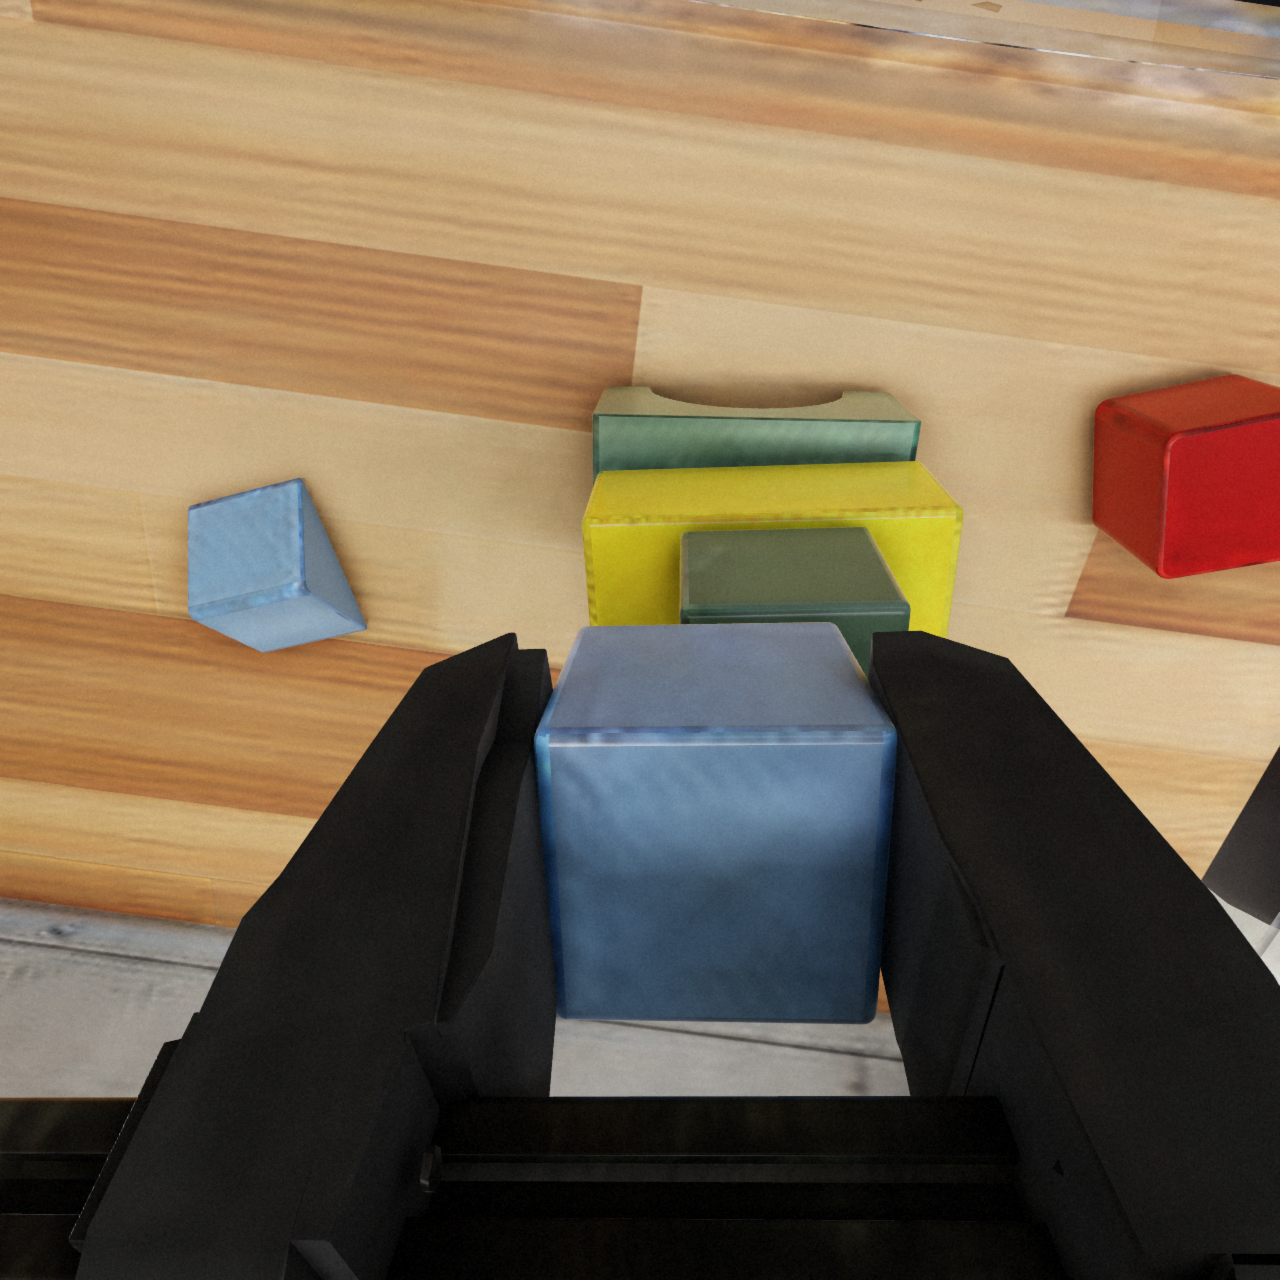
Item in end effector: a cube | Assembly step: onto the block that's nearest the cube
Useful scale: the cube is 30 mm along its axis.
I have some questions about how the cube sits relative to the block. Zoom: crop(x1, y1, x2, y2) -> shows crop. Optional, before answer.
crop(410, 420, 1150, 1160)
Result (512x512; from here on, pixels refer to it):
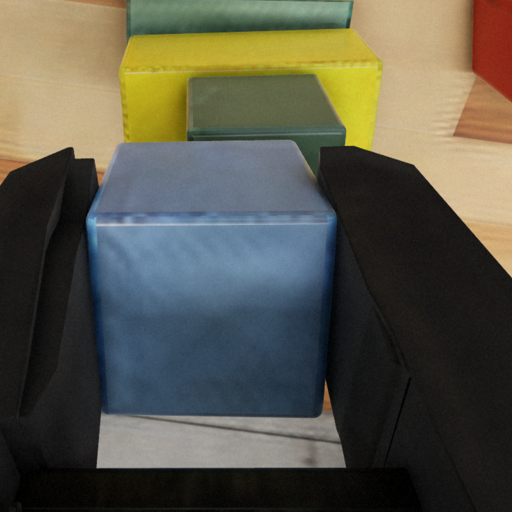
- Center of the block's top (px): [264, 198]
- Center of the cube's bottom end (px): [205, 220]
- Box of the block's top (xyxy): [185, 127, 349, 260]
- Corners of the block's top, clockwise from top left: [185, 130], [349, 127], [335, 259], [189, 260]
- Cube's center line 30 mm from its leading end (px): [211, 323]
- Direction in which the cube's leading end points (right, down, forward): [0.05, -0.31, 0.95]
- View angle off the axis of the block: 32.2°
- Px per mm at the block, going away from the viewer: 4.4
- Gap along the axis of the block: 14.1 mm
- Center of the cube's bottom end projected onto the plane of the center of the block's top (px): [203, 179]
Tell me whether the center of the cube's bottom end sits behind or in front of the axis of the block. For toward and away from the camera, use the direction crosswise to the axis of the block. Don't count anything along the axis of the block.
In front
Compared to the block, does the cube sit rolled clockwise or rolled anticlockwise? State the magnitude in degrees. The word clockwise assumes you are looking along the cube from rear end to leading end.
Clockwise, 0.8°
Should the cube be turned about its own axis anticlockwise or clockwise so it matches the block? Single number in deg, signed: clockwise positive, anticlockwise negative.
-0.8
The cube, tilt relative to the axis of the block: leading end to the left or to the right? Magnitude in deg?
Left, 1.5°
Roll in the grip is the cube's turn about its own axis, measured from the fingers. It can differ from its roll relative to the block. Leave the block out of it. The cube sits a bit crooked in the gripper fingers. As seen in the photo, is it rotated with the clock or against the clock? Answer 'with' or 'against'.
with
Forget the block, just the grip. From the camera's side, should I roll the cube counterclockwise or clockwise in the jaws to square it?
counterclockwise
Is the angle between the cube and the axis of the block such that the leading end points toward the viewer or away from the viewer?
Away
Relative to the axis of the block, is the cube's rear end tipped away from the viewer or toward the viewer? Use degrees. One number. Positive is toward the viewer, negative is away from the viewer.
9.1
